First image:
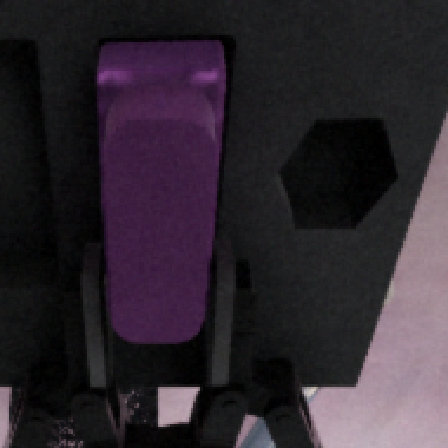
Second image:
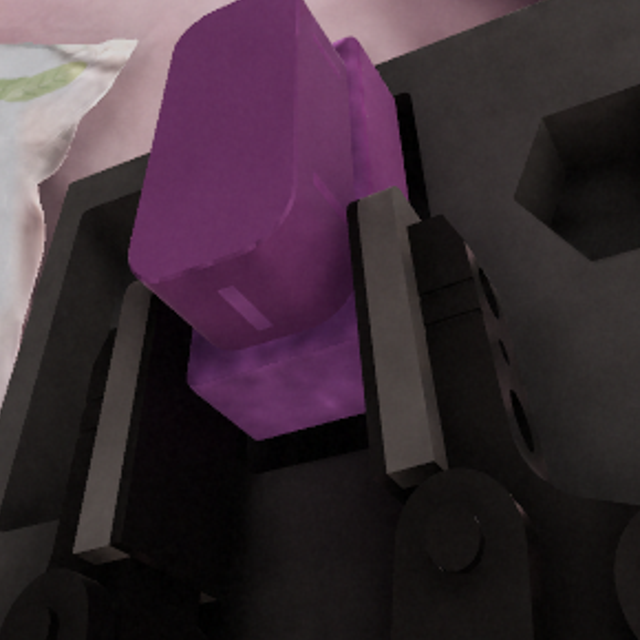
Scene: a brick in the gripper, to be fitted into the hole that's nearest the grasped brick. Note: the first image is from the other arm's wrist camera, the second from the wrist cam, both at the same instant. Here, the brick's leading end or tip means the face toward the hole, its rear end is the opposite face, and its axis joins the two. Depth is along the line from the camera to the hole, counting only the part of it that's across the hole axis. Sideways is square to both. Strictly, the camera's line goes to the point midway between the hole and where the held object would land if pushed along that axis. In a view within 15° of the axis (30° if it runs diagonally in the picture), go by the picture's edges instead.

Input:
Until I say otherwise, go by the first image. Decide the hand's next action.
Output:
It's lined up and straight, so guide it straight in.
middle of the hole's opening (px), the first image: (161, 179)
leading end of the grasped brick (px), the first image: (159, 176)
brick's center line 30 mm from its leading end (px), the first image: (158, 232)
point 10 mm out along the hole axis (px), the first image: (161, 197)
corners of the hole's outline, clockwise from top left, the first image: (94, 37), (236, 35), (212, 286), (105, 286)
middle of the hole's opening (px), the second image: (340, 253)
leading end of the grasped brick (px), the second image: (333, 242)
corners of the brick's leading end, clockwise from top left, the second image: (267, 144), (394, 94), (436, 394), (250, 443)
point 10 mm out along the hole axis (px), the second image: (314, 221)
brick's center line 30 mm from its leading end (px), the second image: (245, 135)
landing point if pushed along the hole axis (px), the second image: (337, 247)
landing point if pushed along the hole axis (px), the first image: (159, 173)
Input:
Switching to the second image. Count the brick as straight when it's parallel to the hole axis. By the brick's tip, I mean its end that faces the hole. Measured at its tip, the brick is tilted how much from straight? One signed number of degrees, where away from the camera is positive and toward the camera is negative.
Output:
-2°
